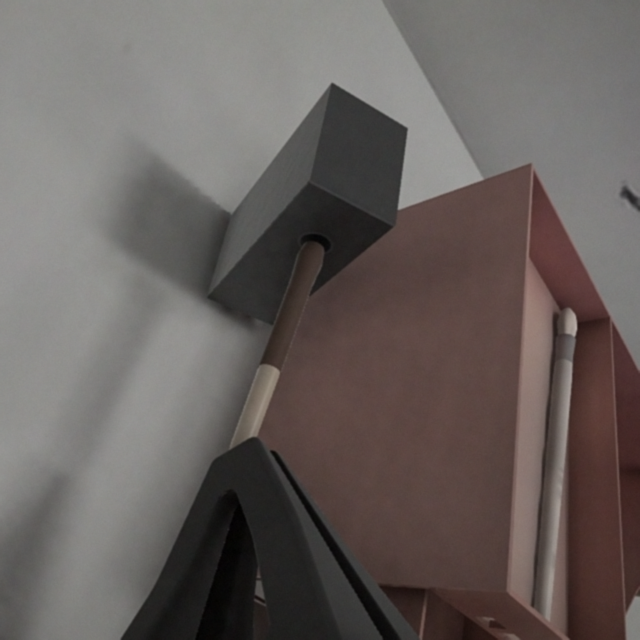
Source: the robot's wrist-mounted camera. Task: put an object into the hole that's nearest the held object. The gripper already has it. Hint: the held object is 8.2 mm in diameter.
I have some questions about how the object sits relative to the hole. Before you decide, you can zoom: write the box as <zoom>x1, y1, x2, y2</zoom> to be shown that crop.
<zoom>240, 180, 400, 340</zoom>
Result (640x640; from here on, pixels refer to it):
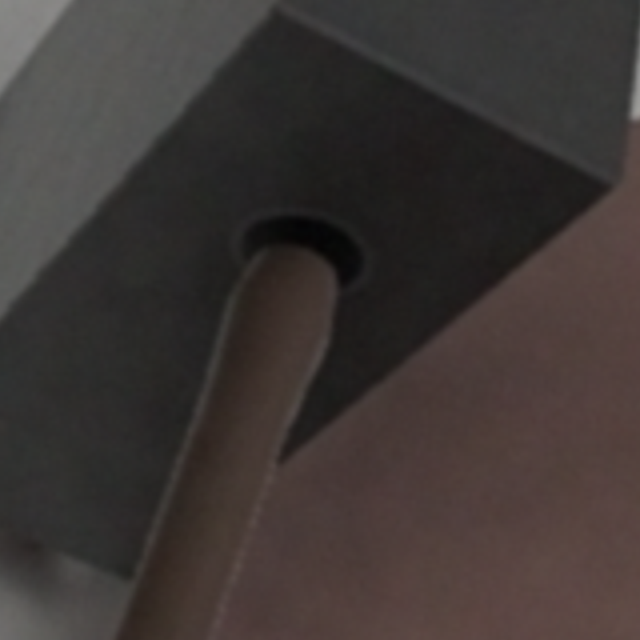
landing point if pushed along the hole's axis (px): [304, 230]

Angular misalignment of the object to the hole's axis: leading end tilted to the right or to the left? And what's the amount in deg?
right, 6.7°

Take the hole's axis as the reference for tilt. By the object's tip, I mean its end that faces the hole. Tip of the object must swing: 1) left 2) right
1
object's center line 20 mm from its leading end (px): [223, 471]
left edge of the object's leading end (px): [252, 259]
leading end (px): [296, 273]

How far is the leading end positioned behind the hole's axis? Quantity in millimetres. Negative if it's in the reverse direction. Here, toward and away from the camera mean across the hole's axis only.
-3.2

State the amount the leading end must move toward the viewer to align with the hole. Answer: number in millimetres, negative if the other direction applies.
-3.2
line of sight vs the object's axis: 51.8°
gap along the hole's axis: 4.3 mm
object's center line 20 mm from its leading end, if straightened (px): [252, 484]
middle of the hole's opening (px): [302, 254]
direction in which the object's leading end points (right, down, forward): [0.27, -0.80, 0.53]
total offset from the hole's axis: 3.2 mm
